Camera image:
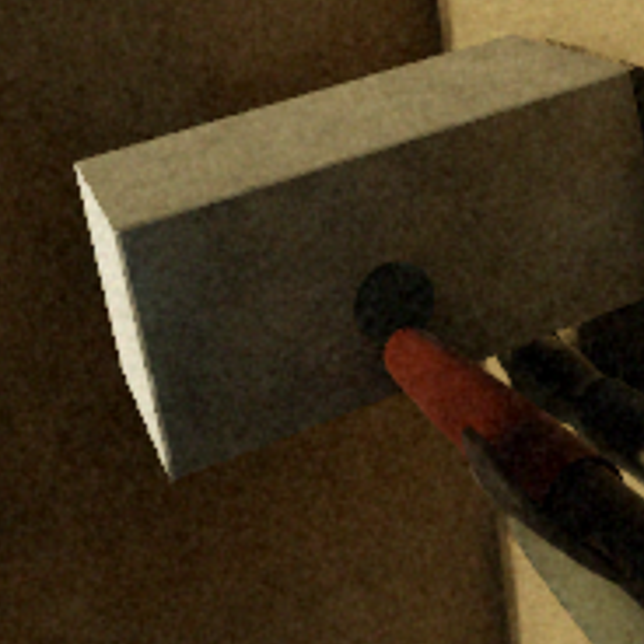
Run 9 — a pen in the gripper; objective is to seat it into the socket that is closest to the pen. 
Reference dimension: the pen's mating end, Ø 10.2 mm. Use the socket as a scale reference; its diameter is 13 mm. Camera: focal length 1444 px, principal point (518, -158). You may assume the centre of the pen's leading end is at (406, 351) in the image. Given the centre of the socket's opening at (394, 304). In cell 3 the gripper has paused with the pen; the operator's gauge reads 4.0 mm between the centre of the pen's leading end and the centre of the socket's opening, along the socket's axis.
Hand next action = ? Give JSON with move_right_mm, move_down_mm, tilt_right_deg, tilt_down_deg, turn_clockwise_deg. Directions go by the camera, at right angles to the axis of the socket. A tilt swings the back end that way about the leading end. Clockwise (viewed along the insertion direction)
{"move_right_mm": -0.6, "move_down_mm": -6.0, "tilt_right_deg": -3, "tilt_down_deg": 0, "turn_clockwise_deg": 0}
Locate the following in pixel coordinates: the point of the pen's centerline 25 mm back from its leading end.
(476, 409)
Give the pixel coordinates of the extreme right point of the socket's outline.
(435, 298)
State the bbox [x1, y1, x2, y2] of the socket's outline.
[353, 261, 434, 347]
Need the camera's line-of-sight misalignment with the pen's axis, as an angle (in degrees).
29
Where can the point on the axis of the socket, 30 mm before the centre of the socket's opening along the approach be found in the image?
(465, 368)
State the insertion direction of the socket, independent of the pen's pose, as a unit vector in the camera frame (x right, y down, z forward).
[-0.39, 0.01, 0.92]
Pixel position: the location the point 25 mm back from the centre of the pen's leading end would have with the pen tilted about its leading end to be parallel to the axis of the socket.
(466, 410)
